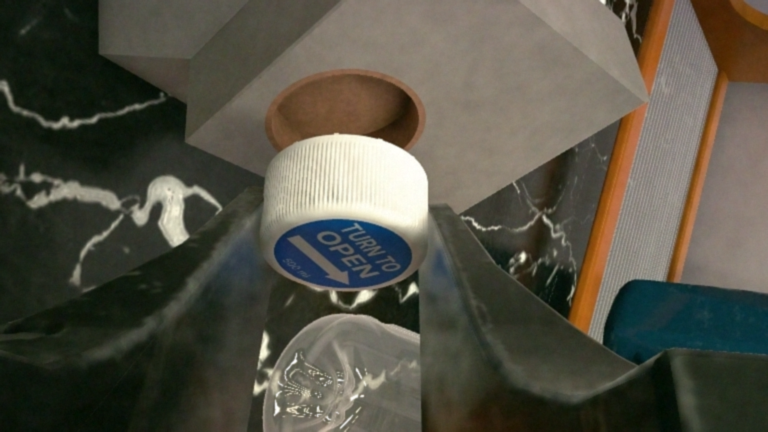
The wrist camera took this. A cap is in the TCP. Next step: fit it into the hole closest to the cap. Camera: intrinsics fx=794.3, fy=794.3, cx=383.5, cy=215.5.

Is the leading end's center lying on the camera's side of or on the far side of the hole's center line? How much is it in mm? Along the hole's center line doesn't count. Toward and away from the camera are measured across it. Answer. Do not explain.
Camera's side, 9.4 mm
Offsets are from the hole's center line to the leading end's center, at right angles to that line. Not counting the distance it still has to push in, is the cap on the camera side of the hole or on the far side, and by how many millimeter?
On the camera side, 9.4 mm.
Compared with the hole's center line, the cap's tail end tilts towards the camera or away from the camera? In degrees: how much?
Away, 0.2°
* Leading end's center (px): [346, 183]
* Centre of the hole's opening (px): [345, 125]
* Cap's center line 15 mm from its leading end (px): [343, 252]
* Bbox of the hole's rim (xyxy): [272, 74, 418, 169]
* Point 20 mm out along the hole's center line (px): [351, 202]
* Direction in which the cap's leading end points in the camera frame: [0.02, -0.84, 0.54]
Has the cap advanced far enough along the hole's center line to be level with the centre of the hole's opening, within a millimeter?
No
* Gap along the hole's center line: 21.9 mm
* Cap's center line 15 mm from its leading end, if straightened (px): [351, 252]
